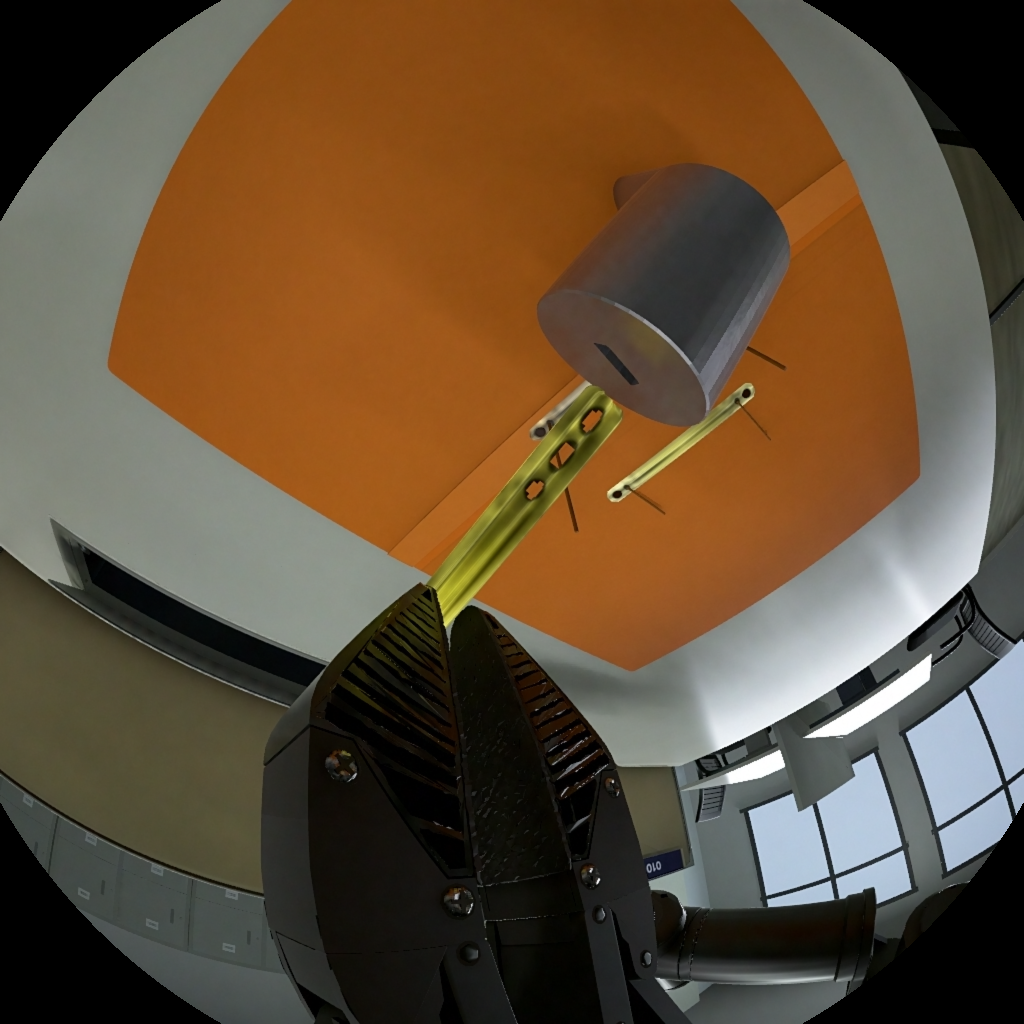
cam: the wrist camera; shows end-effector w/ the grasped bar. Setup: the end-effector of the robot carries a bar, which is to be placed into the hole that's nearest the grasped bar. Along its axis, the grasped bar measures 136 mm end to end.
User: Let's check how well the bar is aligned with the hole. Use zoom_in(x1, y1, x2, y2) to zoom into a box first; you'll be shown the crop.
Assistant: zoom_in(460, 290, 790, 620)
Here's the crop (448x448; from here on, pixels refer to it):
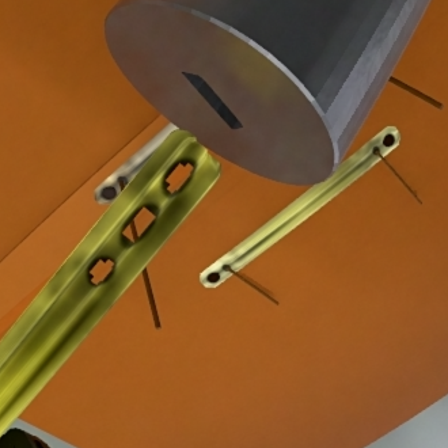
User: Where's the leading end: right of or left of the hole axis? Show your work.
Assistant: Leading end at (204, 148), hole at (214, 101)
Gap along the axis ≈ 10.5 mm
Pushed straight in, it lands at (235, 104)
Its miss has a component of 18.5 px right
Scale that way ≈ 5.45 px/mm
Offset = 18.5 / 5.45 = 3.4 mm
Final answer: Right
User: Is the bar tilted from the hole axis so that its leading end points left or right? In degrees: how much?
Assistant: 4 degrees right
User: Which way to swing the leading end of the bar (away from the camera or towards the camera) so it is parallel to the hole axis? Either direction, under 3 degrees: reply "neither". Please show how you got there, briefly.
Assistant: If it were straight, the bar would be seen about 71° from end-on
It's seen about 79° from end-on
Its back end leans 79 - 71 = 8° away from the camera, so its leading end points towards the camera
Final answer: Away
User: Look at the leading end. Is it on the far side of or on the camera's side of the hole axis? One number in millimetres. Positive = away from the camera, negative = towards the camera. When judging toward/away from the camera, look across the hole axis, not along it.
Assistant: -4.4
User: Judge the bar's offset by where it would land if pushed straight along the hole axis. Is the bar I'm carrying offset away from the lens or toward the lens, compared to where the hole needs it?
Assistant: It's offset toward the lens.
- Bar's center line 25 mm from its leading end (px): (115, 256)
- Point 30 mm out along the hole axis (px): (124, 228)
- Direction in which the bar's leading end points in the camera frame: [0.63, -0.76, -0.18]
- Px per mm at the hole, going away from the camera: 2.1
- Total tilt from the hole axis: 9 degrees
